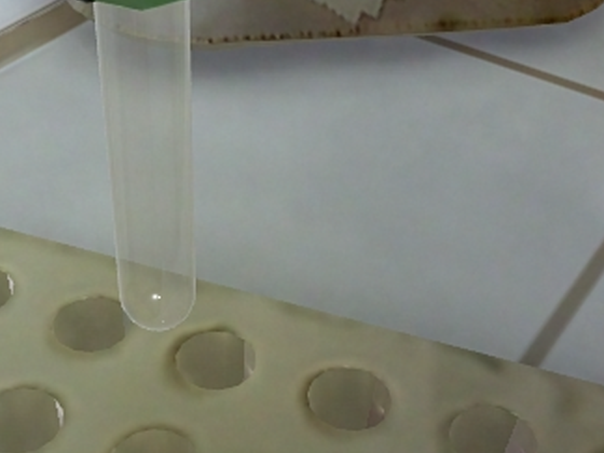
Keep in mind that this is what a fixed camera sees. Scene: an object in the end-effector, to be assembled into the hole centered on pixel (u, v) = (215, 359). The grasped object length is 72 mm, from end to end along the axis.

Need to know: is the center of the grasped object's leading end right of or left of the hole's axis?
Left

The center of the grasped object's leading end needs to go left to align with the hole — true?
No

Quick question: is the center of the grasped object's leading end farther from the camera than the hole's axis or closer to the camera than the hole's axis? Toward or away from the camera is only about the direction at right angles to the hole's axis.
Farther

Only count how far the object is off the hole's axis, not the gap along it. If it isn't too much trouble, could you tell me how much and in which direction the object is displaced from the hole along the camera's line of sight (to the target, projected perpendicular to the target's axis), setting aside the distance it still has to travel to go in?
4.7 mm away from the camera

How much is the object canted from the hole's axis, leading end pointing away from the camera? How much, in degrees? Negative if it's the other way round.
-8
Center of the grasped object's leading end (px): [159, 323]
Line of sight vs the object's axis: 54°
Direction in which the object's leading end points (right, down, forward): [0.01, 0.75, 0.66]
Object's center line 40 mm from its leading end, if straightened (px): [145, 80]
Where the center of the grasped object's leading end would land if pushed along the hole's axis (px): [160, 338]
